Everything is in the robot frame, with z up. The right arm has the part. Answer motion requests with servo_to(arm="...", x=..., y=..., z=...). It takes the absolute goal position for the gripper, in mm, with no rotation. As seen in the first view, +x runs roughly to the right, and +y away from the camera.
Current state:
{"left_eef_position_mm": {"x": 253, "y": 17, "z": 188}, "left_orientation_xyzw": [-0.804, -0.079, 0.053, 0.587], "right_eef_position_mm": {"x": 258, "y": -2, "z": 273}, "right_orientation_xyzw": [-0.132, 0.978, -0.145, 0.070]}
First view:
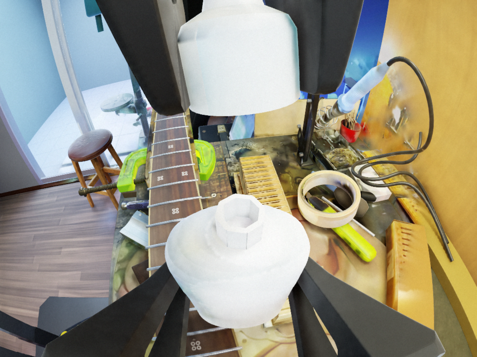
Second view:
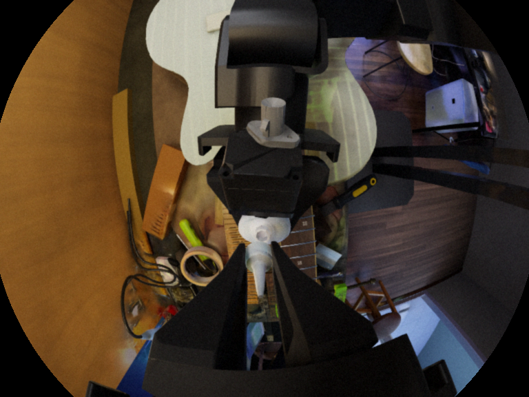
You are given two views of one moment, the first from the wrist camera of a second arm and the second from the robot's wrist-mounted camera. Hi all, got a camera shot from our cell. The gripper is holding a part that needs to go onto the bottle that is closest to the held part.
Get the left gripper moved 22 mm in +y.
servo_to(arm="left", x=253, y=39, z=188)
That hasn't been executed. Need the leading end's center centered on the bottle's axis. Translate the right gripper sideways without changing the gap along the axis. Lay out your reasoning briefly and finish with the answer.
Now at {"x": 258, "y": -2, "z": 273}
Move by {"x": -1, "y": 2, "z": 0}
x: 258 - 1 = 257
y: -2 + 2 = 0
z: 273 + 0 = 273
Final answer: servo_to(arm="right", x=257, y=0, z=273)
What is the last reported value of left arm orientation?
[-0.804, -0.079, 0.053, 0.587]
